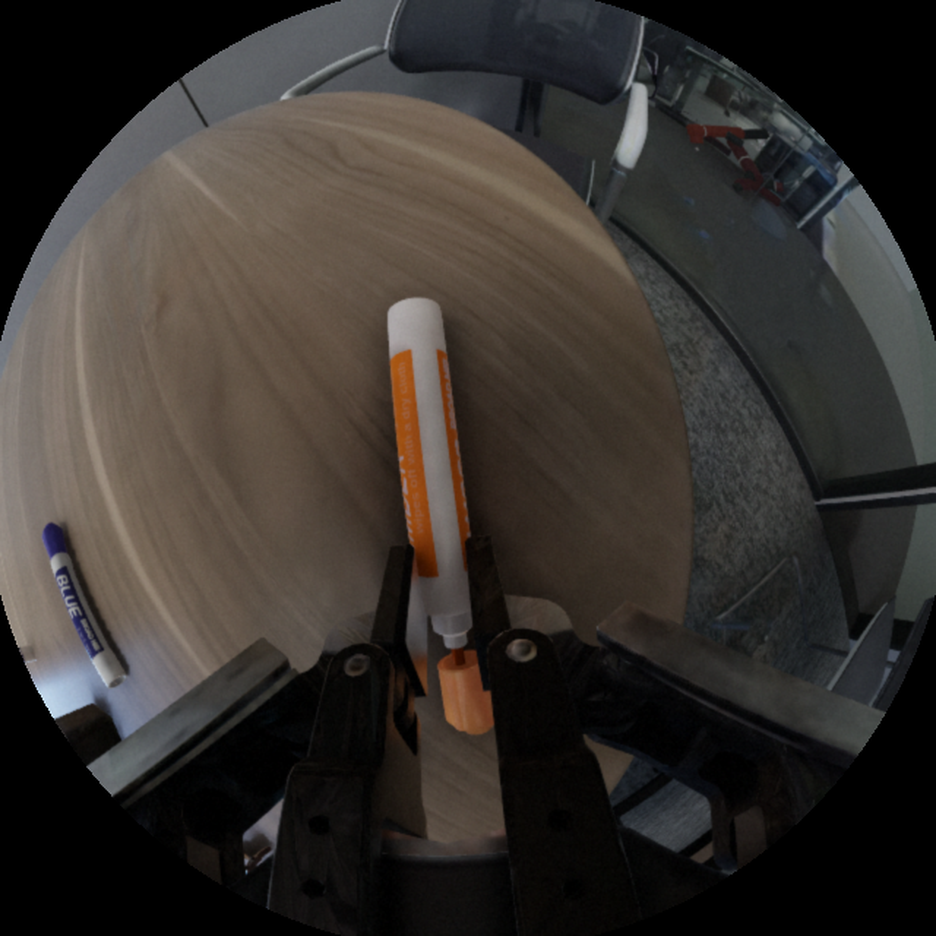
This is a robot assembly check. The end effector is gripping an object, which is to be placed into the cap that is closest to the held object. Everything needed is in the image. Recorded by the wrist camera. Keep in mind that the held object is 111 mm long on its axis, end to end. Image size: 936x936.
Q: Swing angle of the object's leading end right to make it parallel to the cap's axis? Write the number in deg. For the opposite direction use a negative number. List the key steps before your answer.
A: Leading end at [459, 662]
50 mm back along its center line: [435, 504]
If it were straight, that would be at [424, 506]
The difference has a component of 10.6 px right
At about 3.46 px/mm, that's 10.6 / 3.46 = 3.1 mm
Its back end leans asin(3.1 / 50) = 4° that way, so its leading end points left
Answer: 4
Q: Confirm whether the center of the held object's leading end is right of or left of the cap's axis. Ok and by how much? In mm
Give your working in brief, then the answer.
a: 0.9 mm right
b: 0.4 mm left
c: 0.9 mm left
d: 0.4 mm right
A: Leading end at [459, 662], cap at [461, 660]
Gap along the axis ≈ 0.7 mm
Pushed straight in, it lands at [459, 664]
Its miss has a component of 3.0 px left
Scale that way ≈ 3.2 px/mm
Offset = 3.0 / 3.2 = 0.9 mm
Answer: c
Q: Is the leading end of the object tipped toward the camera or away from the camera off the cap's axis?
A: Away
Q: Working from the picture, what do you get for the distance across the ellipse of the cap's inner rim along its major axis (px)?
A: 40
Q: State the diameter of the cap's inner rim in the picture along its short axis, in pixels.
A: 16
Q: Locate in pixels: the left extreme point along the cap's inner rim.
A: [441, 664]
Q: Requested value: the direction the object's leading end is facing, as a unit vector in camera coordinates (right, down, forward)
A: [0.13, 0.99, -0.07]
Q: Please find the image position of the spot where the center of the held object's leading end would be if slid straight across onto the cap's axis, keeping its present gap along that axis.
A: [461, 658]
